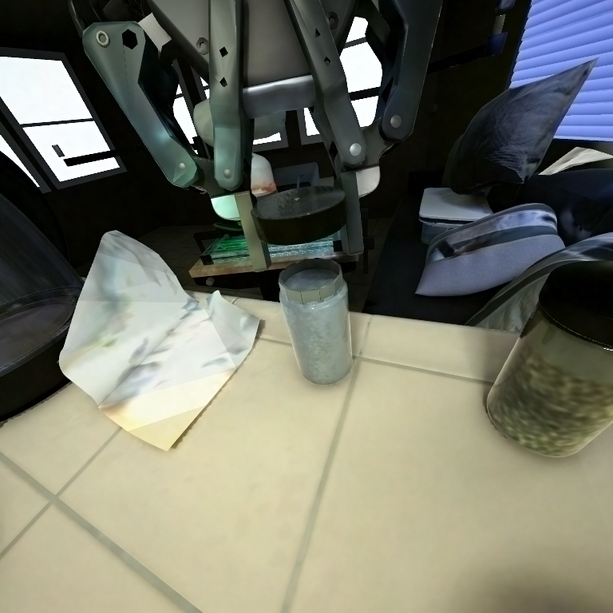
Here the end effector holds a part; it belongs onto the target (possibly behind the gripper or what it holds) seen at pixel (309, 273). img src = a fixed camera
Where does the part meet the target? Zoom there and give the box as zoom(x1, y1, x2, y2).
zoom(180, 150, 370, 340)
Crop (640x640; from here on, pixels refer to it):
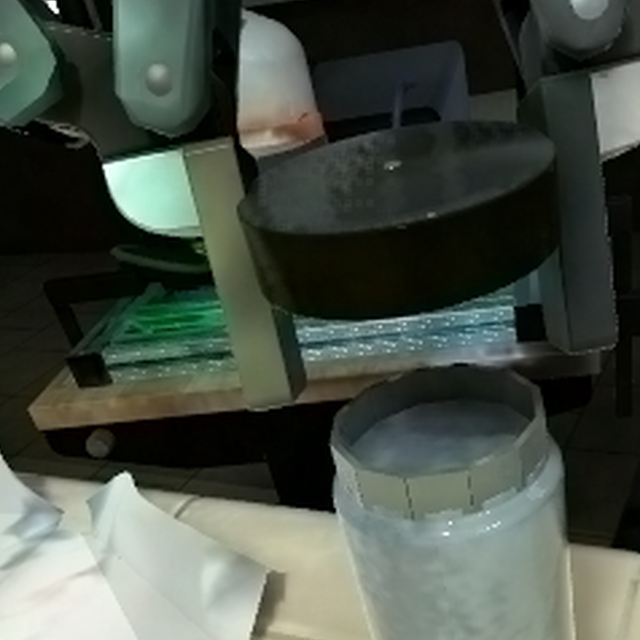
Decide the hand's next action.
Shift the part 7.1 mm farther from the camera. Then guide it straight on.
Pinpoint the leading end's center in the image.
[408, 253]
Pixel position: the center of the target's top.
[436, 415]
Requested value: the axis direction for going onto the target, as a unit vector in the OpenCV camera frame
[0.16, 0.78, 0.61]
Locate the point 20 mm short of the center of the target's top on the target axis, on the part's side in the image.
[418, 307]
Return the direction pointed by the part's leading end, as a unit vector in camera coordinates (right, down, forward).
[0.17, 0.77, 0.62]
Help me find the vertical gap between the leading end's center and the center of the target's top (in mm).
31.4 mm
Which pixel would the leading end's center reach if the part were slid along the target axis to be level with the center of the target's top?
[439, 435]
